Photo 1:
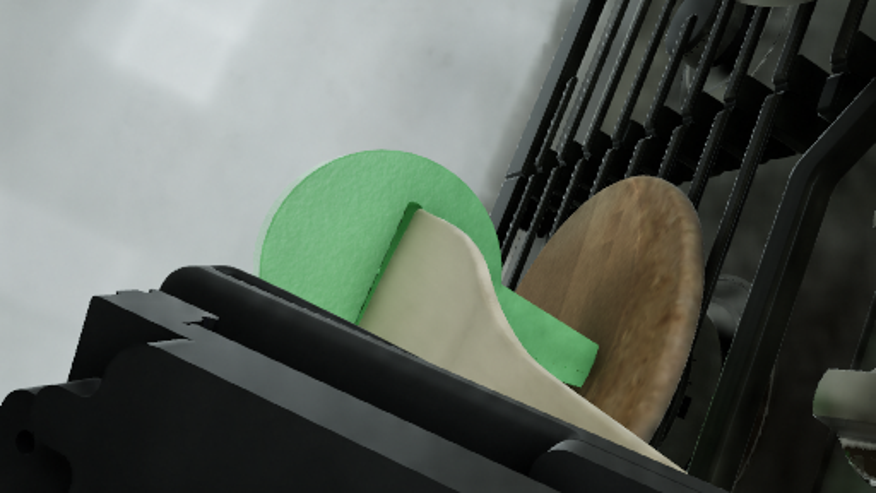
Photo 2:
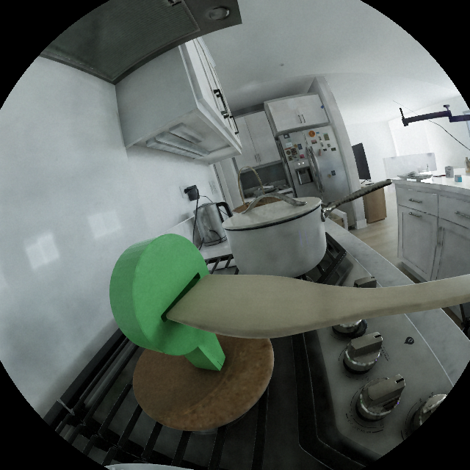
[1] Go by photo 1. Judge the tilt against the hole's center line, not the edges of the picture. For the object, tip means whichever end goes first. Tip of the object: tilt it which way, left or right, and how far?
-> 2.6° to the right
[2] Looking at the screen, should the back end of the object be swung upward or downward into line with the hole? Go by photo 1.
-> upward
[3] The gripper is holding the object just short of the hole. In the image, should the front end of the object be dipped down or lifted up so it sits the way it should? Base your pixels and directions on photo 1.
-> down
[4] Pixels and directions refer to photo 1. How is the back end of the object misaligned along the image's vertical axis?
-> Tilted down
